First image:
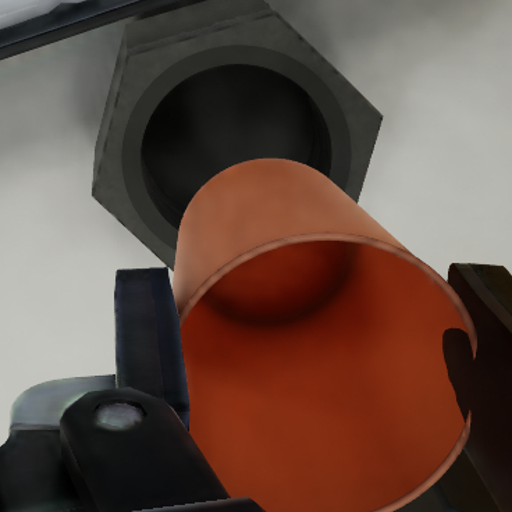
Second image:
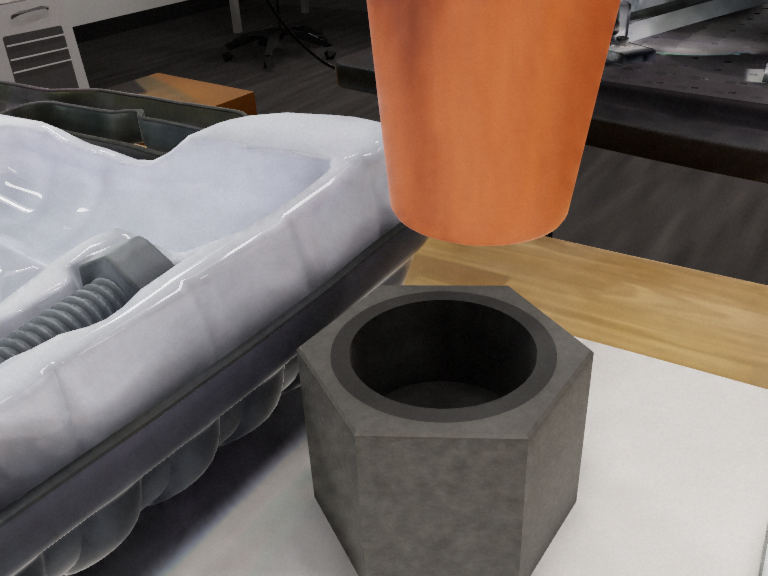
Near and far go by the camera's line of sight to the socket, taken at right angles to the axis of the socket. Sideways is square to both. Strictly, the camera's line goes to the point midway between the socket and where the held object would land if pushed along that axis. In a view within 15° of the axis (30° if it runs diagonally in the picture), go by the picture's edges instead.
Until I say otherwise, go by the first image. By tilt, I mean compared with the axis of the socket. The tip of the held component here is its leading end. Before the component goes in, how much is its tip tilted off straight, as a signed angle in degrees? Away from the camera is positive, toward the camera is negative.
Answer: -2.4°

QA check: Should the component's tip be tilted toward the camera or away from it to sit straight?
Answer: The tip should be tilted 2.4° away from the camera.

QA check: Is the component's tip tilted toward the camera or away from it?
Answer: The tip is tilted 2.4° toward the camera.

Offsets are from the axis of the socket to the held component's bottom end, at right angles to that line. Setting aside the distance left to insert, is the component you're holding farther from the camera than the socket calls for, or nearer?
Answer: Farther

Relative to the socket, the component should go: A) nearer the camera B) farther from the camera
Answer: A
